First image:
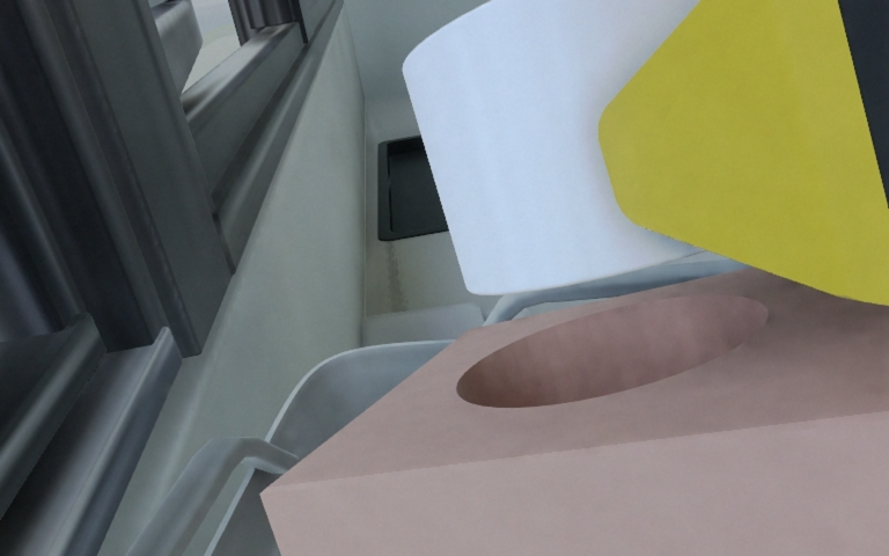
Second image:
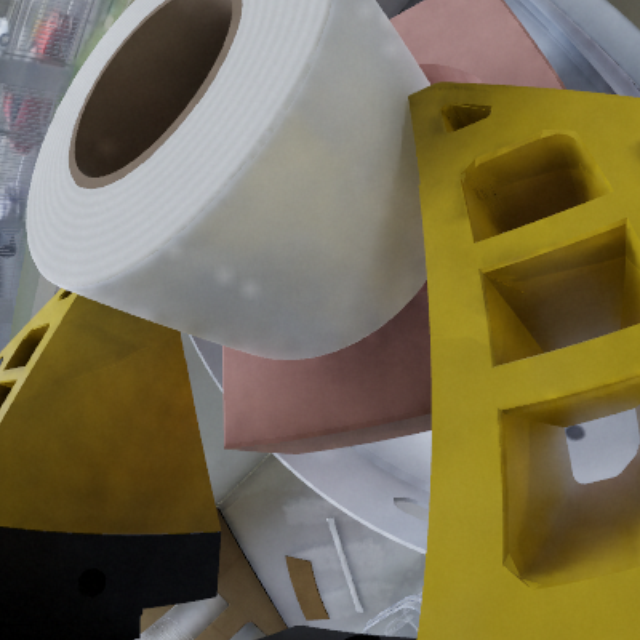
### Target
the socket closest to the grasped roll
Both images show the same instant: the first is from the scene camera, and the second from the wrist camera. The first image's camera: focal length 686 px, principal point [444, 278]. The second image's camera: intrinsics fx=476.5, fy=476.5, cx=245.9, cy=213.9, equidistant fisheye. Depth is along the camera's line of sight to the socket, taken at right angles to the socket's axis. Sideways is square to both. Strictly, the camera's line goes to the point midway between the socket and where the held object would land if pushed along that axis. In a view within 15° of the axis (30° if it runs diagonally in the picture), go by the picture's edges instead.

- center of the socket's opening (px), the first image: [602, 344]
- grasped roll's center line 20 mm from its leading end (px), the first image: [606, 136]
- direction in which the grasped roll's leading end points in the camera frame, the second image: [0.63, 0.41, 0.66]
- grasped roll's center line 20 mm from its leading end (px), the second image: [241, 147]
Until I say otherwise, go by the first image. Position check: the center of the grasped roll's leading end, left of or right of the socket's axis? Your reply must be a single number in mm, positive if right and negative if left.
+11
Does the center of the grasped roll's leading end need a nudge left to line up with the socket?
yes
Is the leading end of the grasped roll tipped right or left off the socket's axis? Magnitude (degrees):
0.9 degrees left
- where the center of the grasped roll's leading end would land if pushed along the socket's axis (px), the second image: [355, 238]
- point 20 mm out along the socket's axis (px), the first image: [576, 253]
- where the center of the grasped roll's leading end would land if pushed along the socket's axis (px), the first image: [664, 348]
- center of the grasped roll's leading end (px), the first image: [634, 242]
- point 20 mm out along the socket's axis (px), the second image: [344, 123]
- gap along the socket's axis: 21 mm
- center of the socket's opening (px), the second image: [386, 170]
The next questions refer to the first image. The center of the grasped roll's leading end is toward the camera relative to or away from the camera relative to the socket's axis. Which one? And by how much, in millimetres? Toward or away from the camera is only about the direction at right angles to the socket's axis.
14 mm toward
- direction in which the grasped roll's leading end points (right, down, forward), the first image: [0.28, 0.95, 0.10]
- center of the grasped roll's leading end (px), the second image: [305, 198]
